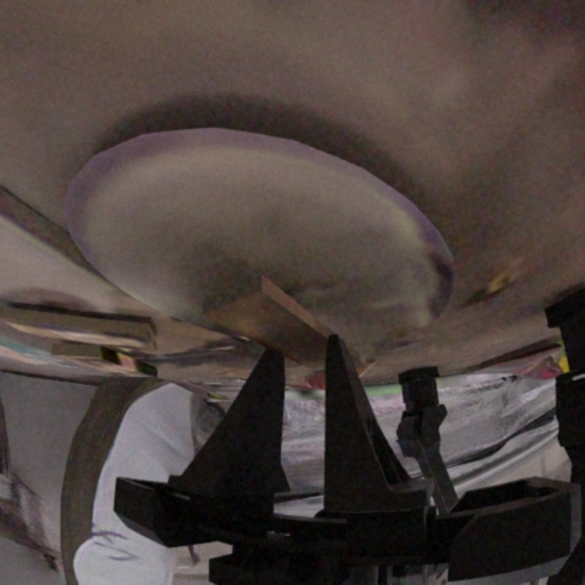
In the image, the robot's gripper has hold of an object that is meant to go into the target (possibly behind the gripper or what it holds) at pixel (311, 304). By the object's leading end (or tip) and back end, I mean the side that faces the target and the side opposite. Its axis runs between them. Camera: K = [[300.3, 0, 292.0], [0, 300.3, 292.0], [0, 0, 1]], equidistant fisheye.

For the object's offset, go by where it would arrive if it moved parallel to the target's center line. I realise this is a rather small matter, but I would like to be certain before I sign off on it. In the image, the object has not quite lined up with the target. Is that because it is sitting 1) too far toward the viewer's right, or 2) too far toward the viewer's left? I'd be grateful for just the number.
2
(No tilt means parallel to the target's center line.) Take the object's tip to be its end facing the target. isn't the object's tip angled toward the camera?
no
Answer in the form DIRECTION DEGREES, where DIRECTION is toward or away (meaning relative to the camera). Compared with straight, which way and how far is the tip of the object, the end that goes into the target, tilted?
away 3
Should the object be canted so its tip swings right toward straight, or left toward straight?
Left
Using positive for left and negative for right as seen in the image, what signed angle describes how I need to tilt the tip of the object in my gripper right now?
2°
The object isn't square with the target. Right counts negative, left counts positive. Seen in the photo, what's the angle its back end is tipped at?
2°
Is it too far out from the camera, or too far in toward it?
Too far in toward the camera, 10 mm.
